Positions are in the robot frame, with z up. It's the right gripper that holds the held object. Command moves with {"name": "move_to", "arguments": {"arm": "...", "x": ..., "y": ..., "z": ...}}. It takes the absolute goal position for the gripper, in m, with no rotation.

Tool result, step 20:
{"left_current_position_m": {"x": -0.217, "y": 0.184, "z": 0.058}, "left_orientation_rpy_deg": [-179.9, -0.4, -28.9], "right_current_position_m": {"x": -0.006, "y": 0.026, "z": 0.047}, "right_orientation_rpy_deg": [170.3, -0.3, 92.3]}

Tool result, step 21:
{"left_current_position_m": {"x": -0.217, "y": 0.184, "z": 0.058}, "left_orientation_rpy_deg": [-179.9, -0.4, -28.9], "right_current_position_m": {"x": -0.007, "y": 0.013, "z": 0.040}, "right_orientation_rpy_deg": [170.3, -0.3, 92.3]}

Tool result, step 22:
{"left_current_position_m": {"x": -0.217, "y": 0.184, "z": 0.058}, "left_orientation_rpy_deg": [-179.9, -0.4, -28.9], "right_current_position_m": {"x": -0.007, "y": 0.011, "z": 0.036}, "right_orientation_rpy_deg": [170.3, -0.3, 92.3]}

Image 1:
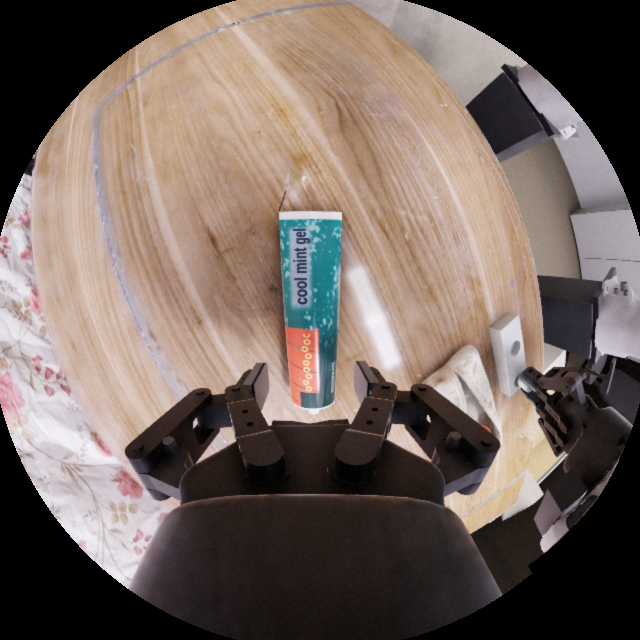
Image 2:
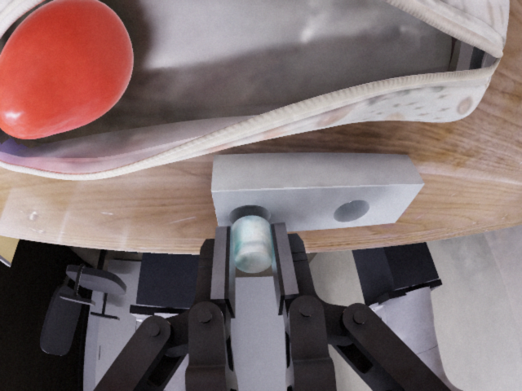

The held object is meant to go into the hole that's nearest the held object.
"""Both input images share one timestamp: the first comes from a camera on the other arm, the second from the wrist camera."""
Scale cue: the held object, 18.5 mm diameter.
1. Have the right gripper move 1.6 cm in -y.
{"name": "move_to", "arguments": {"arm": "right", "x": -0.007, "y": -0.005, "z": 0.036}}
